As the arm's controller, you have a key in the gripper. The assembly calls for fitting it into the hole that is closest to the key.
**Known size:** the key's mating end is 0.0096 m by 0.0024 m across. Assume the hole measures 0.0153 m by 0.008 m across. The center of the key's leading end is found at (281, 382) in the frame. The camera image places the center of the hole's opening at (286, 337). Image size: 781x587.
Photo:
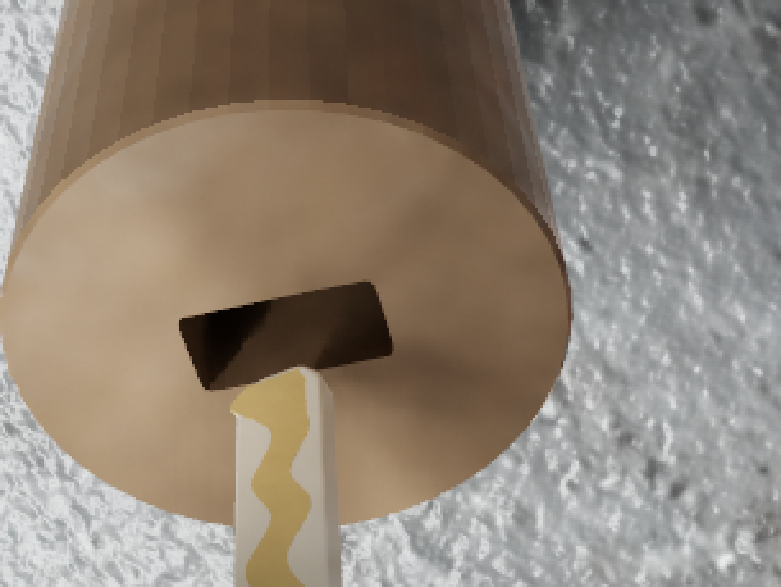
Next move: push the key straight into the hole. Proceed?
Not yet. Turn the key 12° clockwise, as seen from its tail end. Then guide it straight in.
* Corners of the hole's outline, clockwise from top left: (174, 318), (373, 278), (396, 355), (204, 393)
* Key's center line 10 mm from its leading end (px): (282, 493)
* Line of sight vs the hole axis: 45°
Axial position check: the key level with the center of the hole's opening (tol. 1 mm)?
No
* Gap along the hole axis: 5 mm
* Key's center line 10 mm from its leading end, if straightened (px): (281, 493)
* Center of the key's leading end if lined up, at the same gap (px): (286, 382)
